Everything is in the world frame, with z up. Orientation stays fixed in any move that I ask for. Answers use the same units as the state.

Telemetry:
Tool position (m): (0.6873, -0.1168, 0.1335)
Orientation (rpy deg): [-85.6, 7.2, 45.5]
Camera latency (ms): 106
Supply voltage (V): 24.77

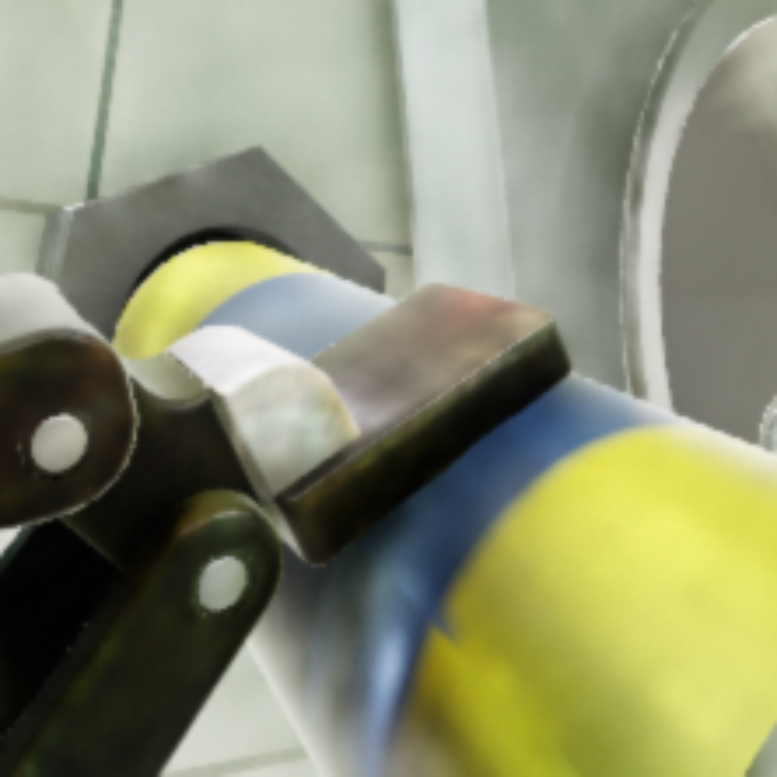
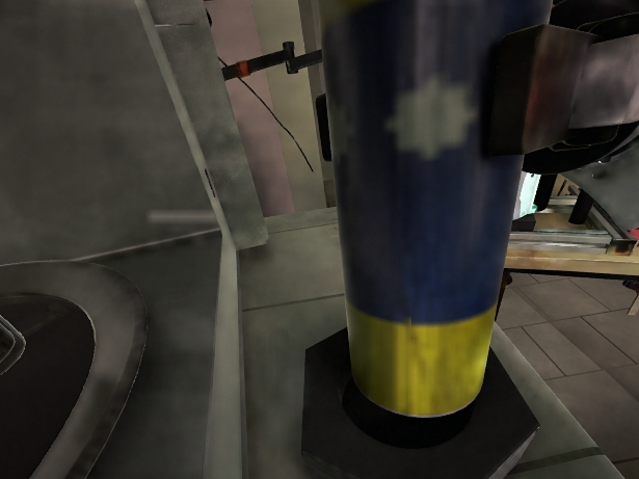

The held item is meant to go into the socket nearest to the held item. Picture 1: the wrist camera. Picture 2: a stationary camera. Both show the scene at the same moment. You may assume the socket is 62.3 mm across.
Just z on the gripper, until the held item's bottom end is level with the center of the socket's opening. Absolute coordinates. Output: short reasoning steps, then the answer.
Now at (0.6873, -0.1168, 0.1335)
Move by (0.0000, 0.0000, -0.0060)
x: 0.6873 + 0.0000 = 0.6873
y: -0.1168 + 0.0000 = -0.1168
z: 0.1335 - 0.0060 = 0.1275
Answer: (0.6873, -0.1168, 0.1275)
